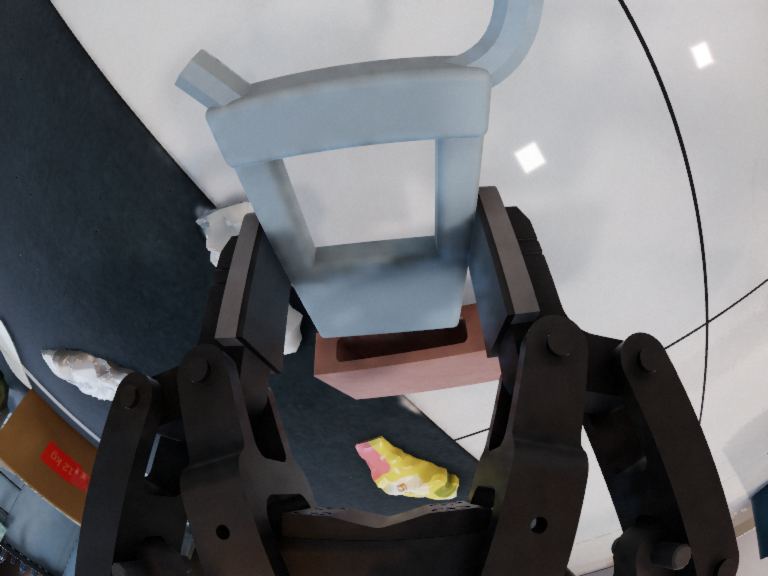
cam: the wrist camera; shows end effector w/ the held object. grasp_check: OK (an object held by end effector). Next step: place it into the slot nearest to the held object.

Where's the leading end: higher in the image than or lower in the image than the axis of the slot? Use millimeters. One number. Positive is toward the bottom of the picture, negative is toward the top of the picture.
-2.1
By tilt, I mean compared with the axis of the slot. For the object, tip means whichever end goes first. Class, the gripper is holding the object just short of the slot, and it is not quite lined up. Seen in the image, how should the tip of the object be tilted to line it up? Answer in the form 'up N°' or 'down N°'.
up 3.0°
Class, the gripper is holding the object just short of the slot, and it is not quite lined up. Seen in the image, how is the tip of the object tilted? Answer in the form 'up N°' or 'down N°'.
down 3.0°
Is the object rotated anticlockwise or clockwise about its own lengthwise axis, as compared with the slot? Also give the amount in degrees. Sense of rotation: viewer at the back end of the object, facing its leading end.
anticlockwise, 1.2 degrees
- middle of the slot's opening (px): (398, 340)
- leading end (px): (388, 325)
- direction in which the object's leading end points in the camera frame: [0.10, 0.56, 0.82]
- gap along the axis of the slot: 10.1 mm
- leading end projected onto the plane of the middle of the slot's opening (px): (397, 335)
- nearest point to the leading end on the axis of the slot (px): (390, 330)
